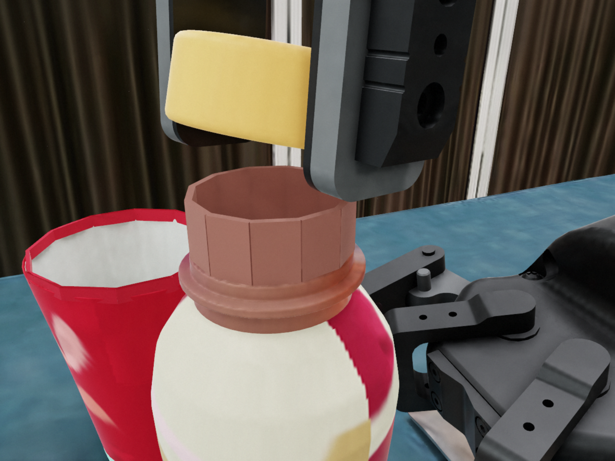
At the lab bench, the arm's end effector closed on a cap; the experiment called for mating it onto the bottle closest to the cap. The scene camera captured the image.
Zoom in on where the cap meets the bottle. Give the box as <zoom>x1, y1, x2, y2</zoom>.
<zoom>110, 0, 450, 340</zoom>
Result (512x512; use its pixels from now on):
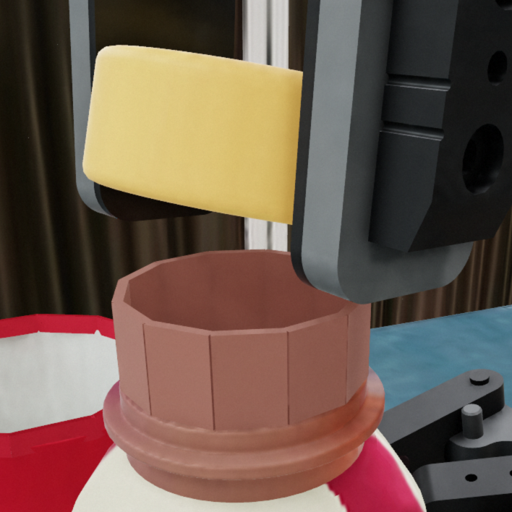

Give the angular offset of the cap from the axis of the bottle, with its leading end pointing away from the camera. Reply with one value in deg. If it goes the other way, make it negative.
-9

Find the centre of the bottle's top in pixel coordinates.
[243, 284]

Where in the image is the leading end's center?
[236, 210]

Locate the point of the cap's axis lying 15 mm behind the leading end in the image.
[256, 85]

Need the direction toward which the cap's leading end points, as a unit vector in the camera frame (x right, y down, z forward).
[-0.18, 0.95, 0.24]

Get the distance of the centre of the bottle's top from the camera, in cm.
10.0 cm

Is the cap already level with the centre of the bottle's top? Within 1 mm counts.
no

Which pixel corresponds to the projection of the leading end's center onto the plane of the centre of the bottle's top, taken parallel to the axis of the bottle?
[238, 283]

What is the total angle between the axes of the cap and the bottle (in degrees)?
14°
